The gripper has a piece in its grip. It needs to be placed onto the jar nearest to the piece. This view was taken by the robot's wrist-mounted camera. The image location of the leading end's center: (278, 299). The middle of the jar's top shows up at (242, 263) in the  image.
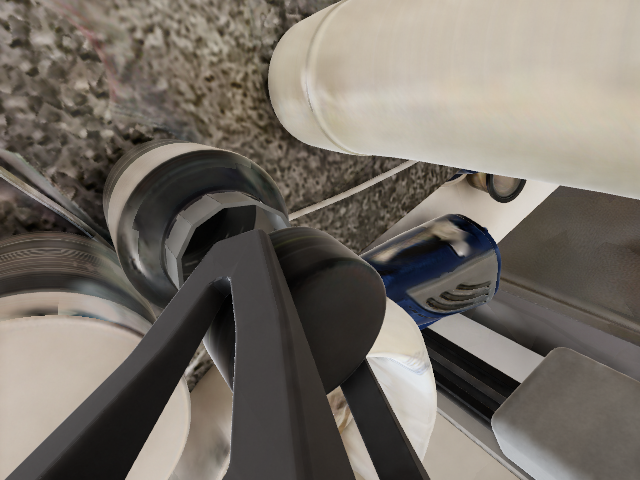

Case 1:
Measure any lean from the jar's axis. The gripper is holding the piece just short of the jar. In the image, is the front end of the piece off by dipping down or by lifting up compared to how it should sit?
up

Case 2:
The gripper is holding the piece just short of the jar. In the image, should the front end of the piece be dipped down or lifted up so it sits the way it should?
down

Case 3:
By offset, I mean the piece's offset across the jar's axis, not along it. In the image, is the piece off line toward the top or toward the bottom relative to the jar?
Toward the bottom

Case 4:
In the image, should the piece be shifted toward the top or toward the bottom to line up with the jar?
Toward the top

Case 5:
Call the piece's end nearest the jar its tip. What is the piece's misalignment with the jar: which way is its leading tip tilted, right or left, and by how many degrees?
Left, 4.4 degrees

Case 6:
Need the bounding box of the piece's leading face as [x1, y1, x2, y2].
[199, 224, 344, 367]

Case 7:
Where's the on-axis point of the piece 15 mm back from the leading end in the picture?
(306, 330)

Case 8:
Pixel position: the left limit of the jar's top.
(175, 275)

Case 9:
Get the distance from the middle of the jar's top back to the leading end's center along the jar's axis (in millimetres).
20

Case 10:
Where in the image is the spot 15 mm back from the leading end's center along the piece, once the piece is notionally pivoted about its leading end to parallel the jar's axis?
(303, 321)

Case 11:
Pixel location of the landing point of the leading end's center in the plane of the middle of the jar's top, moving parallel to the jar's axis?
(252, 276)
